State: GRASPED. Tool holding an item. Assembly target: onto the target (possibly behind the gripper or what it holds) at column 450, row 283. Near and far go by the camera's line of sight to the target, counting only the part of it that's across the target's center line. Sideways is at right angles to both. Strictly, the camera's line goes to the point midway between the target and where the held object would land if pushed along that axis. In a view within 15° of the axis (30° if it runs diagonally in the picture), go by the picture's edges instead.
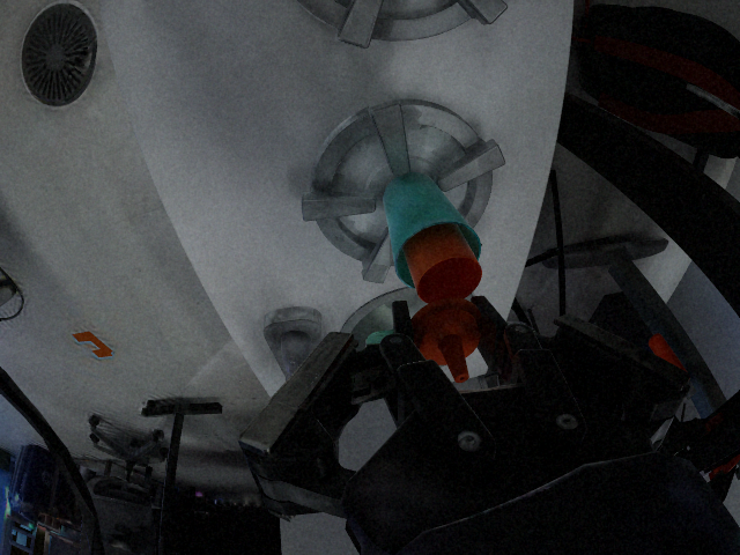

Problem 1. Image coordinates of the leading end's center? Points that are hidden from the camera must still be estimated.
[444, 327]
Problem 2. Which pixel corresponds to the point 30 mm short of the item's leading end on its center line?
[462, 378]
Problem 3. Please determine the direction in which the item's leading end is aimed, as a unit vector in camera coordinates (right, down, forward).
[-0.08, -0.57, 0.82]
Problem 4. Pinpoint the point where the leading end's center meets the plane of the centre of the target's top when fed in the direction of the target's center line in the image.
[431, 290]
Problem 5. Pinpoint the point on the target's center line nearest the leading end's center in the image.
[465, 320]
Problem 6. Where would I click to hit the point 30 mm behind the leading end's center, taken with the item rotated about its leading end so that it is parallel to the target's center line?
[463, 384]
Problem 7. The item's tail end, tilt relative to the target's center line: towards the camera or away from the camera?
towards
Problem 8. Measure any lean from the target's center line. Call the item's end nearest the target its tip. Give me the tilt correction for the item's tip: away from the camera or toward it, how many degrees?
Toward the camera, 9°
